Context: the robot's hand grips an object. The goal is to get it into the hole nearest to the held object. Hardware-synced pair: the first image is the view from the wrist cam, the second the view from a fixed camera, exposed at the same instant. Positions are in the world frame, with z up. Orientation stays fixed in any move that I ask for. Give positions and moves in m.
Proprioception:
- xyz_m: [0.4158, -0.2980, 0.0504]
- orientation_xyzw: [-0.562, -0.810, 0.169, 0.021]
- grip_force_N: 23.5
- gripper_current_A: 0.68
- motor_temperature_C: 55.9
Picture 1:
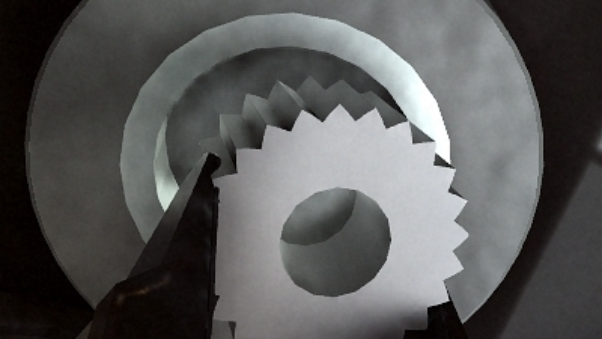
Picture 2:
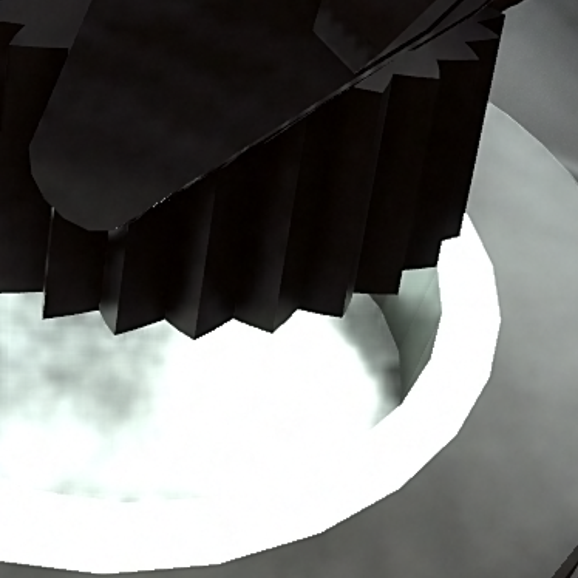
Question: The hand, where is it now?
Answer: [0.4158, -0.2980, 0.0504]
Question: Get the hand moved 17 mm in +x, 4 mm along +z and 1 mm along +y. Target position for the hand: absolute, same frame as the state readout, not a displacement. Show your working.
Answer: Now at [0.4158, -0.2980, 0.0504]
Move by [0.0170, 0.0010, 0.0040]
x: 0.4158 + 0.0170 = 0.4328
y: -0.2980 + 0.0010 = -0.2970
z: 0.0504 + 0.0040 = 0.0544
Answer: [0.4328, -0.2970, 0.0544]
